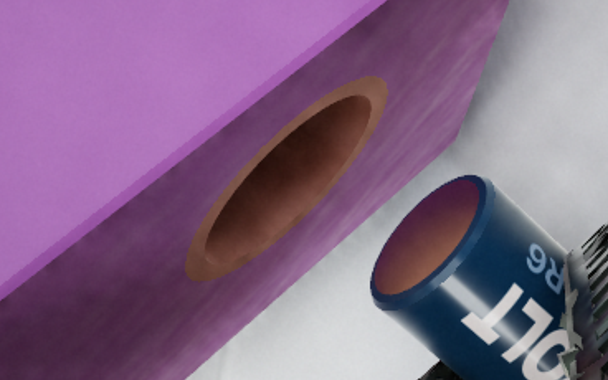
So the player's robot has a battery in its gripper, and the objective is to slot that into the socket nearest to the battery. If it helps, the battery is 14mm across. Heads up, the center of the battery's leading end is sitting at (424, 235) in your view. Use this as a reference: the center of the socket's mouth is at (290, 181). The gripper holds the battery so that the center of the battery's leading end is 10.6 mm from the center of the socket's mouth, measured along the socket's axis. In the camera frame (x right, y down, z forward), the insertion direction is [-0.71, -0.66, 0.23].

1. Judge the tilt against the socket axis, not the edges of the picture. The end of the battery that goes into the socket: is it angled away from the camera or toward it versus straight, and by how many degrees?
Toward the camera, 33°

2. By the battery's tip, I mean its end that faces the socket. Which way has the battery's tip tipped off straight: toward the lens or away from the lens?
Toward the lens, by 33°.

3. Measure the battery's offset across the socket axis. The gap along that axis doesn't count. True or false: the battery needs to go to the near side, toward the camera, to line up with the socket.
True

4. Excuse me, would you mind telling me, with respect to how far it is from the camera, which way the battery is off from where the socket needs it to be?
Too far from the camera

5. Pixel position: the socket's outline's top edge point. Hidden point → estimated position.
(369, 99)

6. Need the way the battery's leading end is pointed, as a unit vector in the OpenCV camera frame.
[-0.70, -0.63, -0.34]

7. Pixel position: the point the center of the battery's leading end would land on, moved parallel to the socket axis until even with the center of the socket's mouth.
(334, 150)

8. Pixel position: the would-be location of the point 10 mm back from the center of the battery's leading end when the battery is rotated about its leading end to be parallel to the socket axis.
(514, 320)
